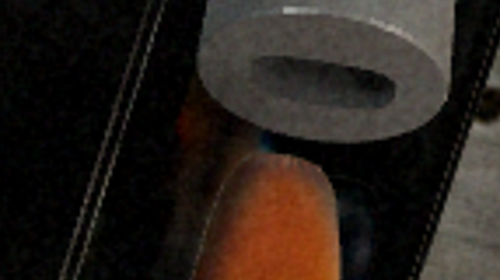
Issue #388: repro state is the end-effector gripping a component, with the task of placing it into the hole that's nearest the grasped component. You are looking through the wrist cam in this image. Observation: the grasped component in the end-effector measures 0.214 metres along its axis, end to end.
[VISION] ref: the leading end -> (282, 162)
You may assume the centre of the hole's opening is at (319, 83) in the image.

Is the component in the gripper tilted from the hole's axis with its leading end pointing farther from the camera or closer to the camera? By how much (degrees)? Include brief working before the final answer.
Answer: If it were straight, the component would be seen about 64° from end-on
It's seen about 67° from end-on
Its tail end leans 67 - 64 = 3° farther from the camera, so its leading end points closer to the camera
Final answer: 3 deg closer

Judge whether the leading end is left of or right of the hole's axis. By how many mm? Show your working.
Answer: Leading end at (282, 162), hole at (319, 83)
Gap along the axis ≈ 10.9 mm
Pushed straight in, it lands at (295, 80)
Its miss has a component of 24.7 px left
Scale that way ≈ 8.47 px/mm
Offset = 24.7 / 8.47 = 2.9 mm
Final answer: 2.9 mm left

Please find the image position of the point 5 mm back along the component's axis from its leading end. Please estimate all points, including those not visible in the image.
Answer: (277, 203)

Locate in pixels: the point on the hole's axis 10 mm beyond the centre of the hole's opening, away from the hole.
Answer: (309, 158)

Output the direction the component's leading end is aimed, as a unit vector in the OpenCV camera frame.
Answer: [0.15, -0.89, 0.43]
